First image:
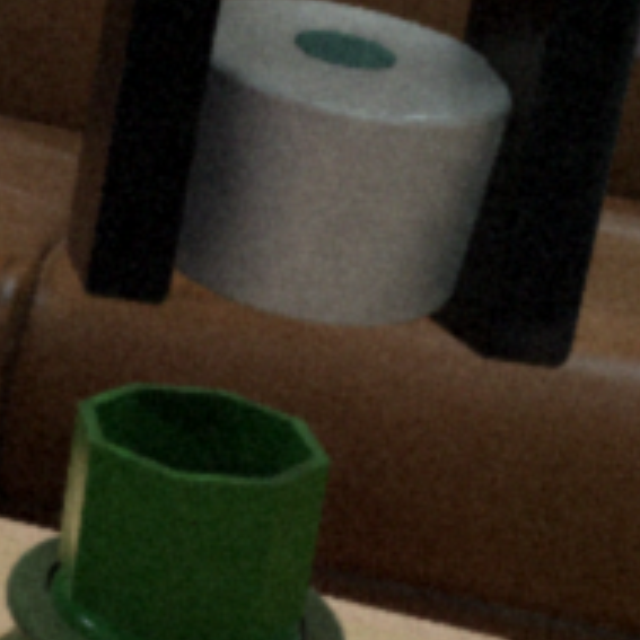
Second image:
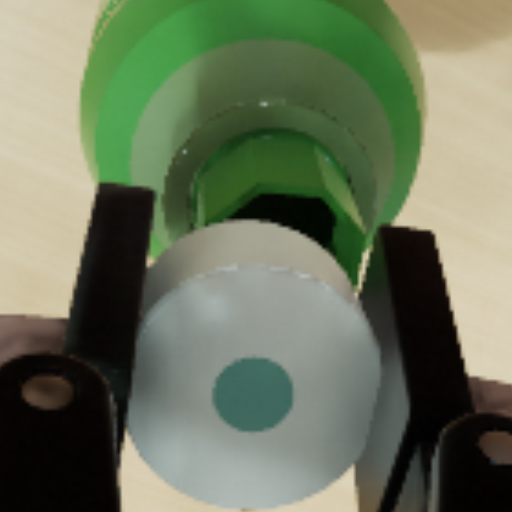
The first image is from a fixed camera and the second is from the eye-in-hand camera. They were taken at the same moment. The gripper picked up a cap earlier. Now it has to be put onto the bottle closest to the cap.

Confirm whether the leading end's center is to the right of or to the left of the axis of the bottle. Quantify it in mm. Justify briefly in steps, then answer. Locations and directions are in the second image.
Leading end at [243, 332], bottle at [281, 259]
Gap along the axis ≈ 18.7 mm
Pushed straight on, it lands at [235, 265]
Its miss has a component of 46.7 px left
Scale that way ≈ 7.09 px/mm
Offset = 46.7 / 7.09 = 6.6 mm
=> Left, 6.6 mm

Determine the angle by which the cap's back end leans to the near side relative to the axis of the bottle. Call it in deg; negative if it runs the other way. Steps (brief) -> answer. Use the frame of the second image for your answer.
If it were straight, the cap would be seen about 31° from end-on
It's seen about 20° from end-on
Its back end leans 31 - 20 = 11° to the near side, so its leading end points to the far side
=> 11
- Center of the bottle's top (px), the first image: [200, 430]
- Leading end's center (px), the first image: [291, 249]
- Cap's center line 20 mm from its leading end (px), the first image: [343, 55]
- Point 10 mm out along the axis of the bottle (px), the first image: [215, 334]
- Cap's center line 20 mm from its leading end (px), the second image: [253, 392]
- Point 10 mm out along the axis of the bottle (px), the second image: [288, 293]
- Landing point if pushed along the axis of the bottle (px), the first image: [262, 430]

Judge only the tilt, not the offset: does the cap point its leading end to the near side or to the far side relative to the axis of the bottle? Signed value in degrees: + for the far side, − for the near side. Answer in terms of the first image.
10

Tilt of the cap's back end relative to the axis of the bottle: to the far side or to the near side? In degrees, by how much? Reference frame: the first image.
Near side, 10 deg
